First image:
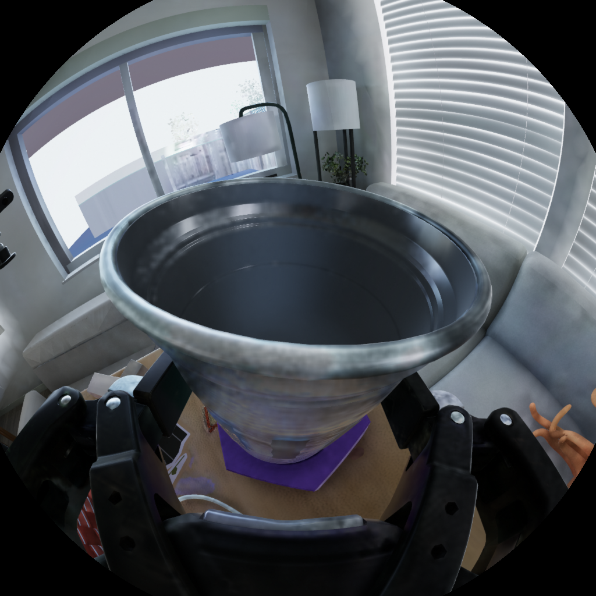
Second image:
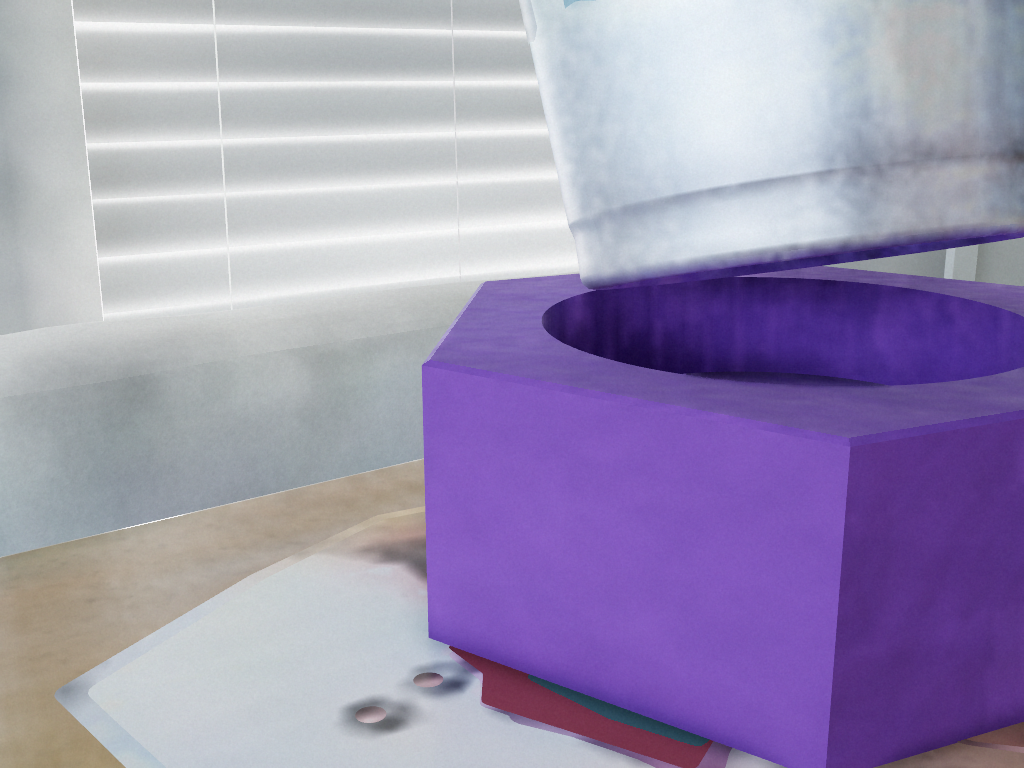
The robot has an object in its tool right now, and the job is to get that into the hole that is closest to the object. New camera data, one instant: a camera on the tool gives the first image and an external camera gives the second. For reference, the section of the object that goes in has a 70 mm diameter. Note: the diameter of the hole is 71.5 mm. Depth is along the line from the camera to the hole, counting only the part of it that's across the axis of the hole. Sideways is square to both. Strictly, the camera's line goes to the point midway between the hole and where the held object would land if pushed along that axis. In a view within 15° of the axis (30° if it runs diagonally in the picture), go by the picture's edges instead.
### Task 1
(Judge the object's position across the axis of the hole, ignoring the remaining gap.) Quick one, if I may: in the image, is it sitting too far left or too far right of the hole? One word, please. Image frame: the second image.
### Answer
right
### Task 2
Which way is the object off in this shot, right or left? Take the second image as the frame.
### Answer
It's off to the right.
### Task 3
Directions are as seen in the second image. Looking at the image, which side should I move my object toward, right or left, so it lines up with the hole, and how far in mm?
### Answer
Left, 3.3 mm
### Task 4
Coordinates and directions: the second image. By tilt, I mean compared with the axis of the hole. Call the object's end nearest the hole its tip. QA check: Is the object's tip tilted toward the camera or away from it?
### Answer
The tip is tilted 11° toward the camera.
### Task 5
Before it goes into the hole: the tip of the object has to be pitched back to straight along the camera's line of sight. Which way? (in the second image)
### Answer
Away from the lens
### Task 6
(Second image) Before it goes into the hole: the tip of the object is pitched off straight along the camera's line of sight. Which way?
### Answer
Toward the lens
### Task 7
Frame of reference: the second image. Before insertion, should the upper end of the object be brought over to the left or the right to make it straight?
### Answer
right
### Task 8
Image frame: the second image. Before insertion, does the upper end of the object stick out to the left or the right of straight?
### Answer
left
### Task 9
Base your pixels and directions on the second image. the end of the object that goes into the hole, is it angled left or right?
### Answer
right
